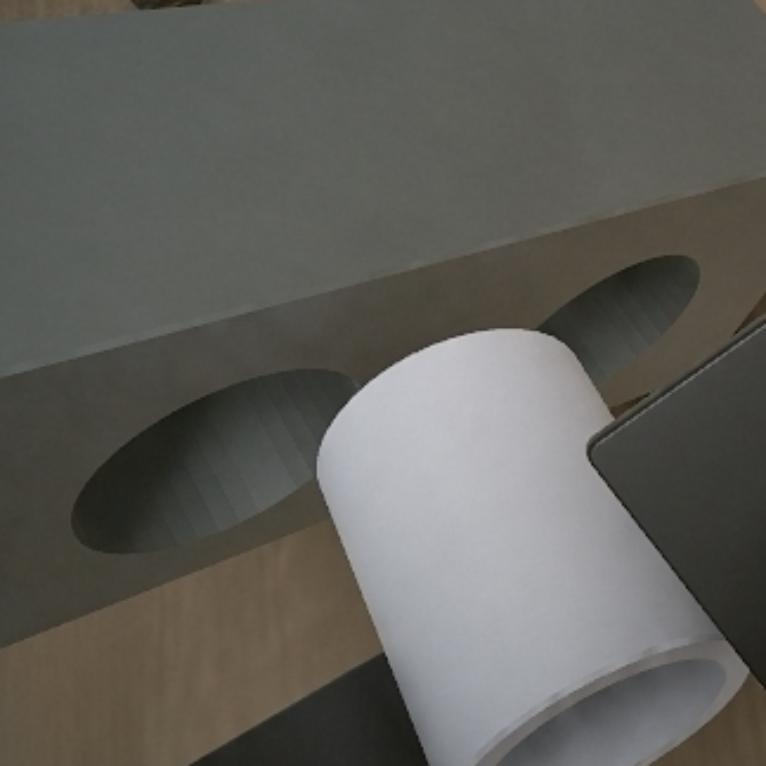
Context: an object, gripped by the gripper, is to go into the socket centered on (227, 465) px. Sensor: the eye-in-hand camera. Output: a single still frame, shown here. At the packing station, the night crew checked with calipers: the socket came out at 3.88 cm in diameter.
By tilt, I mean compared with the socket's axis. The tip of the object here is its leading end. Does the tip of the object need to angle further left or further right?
Further left
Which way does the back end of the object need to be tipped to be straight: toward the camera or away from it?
The back end needs to be tipped away from the camera.
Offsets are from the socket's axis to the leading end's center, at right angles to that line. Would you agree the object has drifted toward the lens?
Yes
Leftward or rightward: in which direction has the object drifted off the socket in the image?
Rightward
